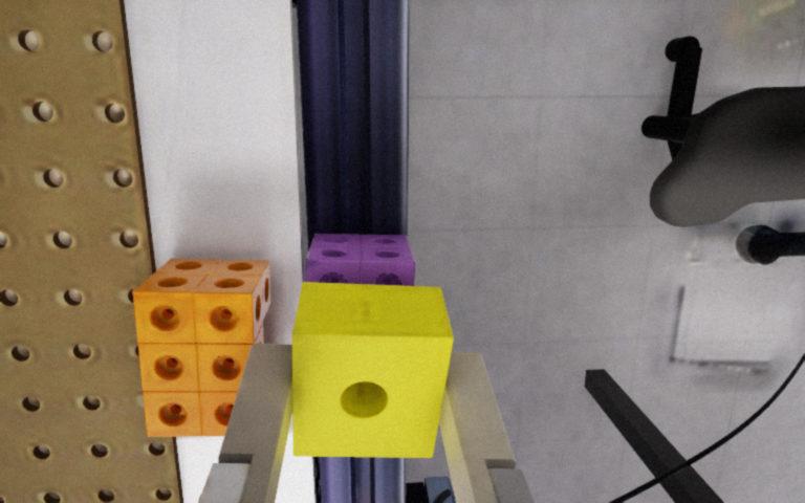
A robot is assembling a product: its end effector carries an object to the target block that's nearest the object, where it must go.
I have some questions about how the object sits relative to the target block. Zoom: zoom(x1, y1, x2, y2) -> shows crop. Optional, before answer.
zoom(230, 240, 470, 480)
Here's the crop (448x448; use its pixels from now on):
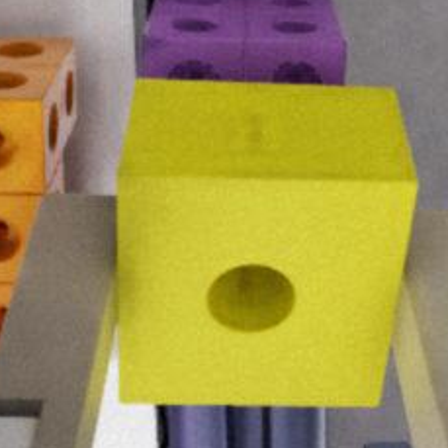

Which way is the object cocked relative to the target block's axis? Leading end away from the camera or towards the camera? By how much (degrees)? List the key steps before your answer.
Leading end at (258, 193)
30 mm back along its center line: (260, 300)
If it were straight, that would be at (262, 272)
The difference has a component of 29.4 px away from the camera
At about 5.12 px/mm, that's 29.4 / 5.12 = 5.7 mm
Its rear end leans asin(5.7 / 30) = 11° that way, so its leading end points towards the camera
So: 11 degrees towards

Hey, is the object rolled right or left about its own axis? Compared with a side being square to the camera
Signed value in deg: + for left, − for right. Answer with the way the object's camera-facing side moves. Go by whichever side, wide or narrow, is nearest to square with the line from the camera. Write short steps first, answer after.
Across its leading end, its midline runs from (135, 189) to (379, 197)
Square to the camera, that would run from (135, 197) to (380, 190)
So it's rolled about 4° right
So: -4

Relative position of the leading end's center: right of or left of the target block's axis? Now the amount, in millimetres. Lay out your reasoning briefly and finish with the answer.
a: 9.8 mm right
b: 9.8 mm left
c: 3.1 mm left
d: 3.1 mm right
Leading end at (258, 193), target block at (243, 174)
Gap along the axis ≈ 8.6 mm
Pushed straight on, it lands at (258, 175)
Its miss has a component of 15.1 px right
Scale that way ≈ 4.81 px/mm
Offset = 15.1 / 4.81 = 3.1 mm
So: d
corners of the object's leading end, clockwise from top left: (135, 76), (395, 87), (365, 295), (134, 290)
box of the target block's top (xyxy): [140, 36, 348, 301]
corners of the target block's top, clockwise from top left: (140, 36), (348, 39), (335, 299), (144, 301)
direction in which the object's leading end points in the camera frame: [-0.07, -0.46, 0.88]
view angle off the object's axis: 37 degrees
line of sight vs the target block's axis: 25 degrees
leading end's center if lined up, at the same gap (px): (243, 193)
